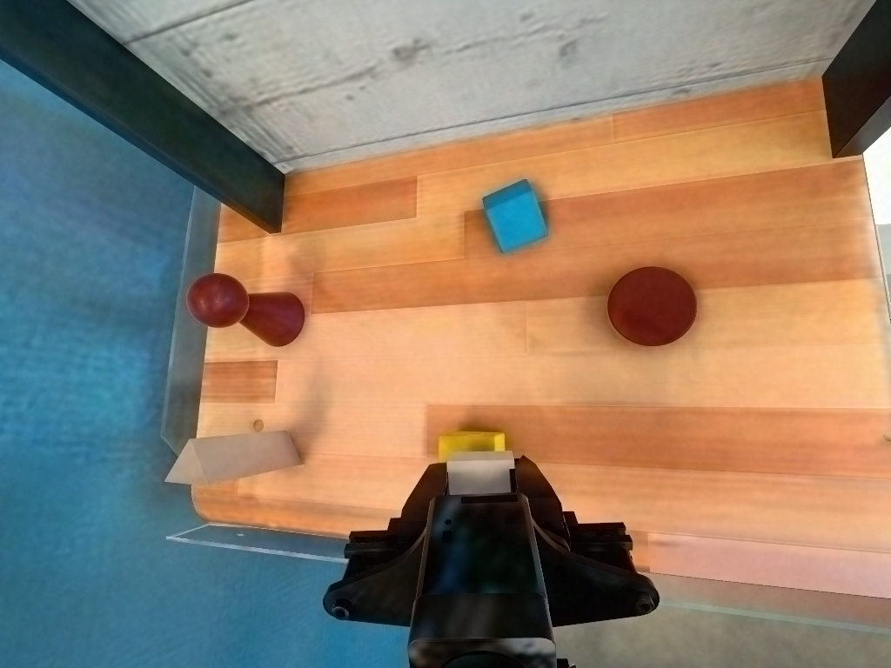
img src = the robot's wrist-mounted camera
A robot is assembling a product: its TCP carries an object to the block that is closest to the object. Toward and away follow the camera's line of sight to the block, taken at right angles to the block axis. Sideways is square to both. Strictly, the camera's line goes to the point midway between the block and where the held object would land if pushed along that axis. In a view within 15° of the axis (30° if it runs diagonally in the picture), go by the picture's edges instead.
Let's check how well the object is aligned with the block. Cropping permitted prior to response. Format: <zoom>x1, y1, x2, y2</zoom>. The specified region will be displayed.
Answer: <zoom>430, 390, 590, 550</zoom>
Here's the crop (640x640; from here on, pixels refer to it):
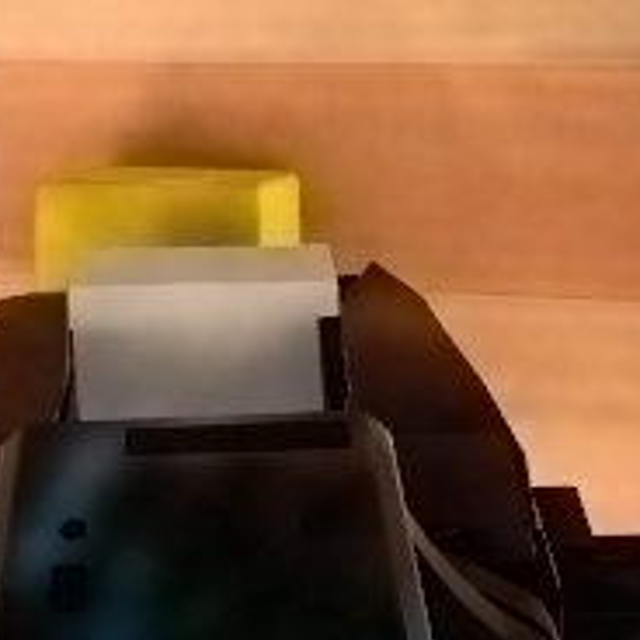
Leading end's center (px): (206, 372)
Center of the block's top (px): (143, 302)
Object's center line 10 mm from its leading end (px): (206, 404)
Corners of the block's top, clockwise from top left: (31, 176), (261, 183), (264, 436), (28, 419)
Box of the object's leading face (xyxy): [76, 243, 338, 499]
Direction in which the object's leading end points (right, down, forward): [0.08, 0.00, 1.00]
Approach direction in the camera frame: [0.30, 0.16, 0.94]
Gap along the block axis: 12 mm
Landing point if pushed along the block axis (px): (228, 356)
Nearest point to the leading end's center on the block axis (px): (117, 315)
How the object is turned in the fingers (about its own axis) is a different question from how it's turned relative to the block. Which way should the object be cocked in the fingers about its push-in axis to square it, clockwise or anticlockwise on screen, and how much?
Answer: anticlockwise, 1.6°
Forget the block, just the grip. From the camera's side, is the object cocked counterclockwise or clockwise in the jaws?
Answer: clockwise
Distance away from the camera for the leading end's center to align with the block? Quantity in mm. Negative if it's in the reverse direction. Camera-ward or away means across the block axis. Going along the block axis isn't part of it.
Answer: 6
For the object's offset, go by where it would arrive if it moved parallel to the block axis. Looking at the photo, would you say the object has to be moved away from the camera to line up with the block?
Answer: Yes
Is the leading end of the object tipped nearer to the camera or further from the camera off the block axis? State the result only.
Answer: Further
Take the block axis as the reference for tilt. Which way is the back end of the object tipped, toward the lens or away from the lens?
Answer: Toward the lens
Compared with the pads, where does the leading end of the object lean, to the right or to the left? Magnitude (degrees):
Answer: Left, 0.1°
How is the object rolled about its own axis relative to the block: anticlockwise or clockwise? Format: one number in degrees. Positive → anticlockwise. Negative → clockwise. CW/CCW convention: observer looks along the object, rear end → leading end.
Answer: 1.1
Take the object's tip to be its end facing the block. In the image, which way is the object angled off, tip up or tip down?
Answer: Tip up
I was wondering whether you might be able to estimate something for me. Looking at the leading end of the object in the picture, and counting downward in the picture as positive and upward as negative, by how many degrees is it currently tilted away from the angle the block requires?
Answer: -14.8°
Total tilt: 15.8°
